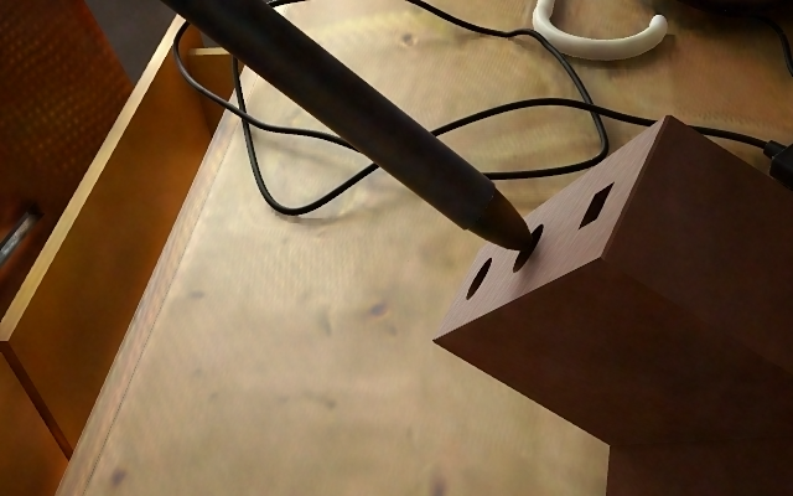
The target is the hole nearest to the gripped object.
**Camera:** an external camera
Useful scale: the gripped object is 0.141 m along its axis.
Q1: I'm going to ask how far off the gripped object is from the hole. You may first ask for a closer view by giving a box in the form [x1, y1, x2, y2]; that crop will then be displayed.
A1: [330, 70, 620, 360]
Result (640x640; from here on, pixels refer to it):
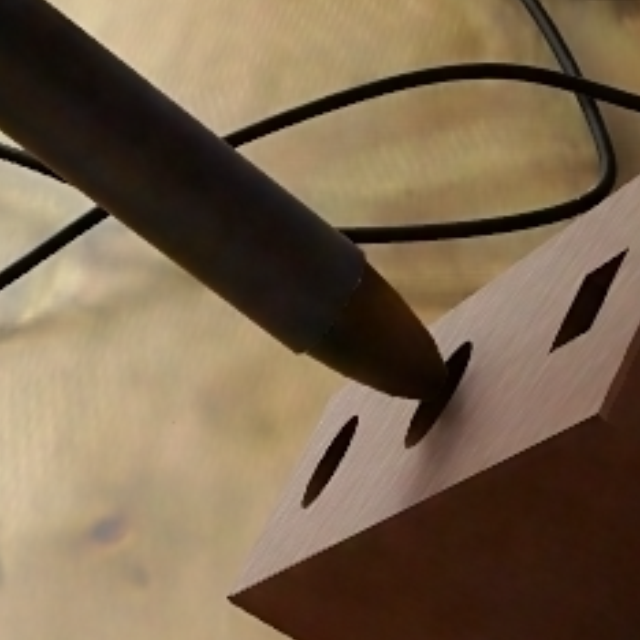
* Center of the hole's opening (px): (438, 394)
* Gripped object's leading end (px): (438, 387)
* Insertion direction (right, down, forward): [0.86, 0.51, 0.09]
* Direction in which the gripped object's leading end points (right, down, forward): [0.77, 0.56, 0.31]
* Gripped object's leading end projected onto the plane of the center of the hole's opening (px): (448, 393)
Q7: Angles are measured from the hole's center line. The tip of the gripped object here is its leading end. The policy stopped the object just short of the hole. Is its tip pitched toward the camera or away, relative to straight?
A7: Its tip is pitched away from the camera.
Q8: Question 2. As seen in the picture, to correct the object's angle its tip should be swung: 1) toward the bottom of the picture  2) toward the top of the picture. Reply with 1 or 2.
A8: 2
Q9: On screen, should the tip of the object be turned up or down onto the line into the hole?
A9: up
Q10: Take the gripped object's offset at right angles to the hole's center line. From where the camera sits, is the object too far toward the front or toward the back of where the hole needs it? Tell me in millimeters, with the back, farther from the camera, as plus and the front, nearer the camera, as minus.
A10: -3.5 mm
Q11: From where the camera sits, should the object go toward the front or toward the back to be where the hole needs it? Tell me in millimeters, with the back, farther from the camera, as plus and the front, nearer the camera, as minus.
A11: +3.5 mm
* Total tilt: 14°
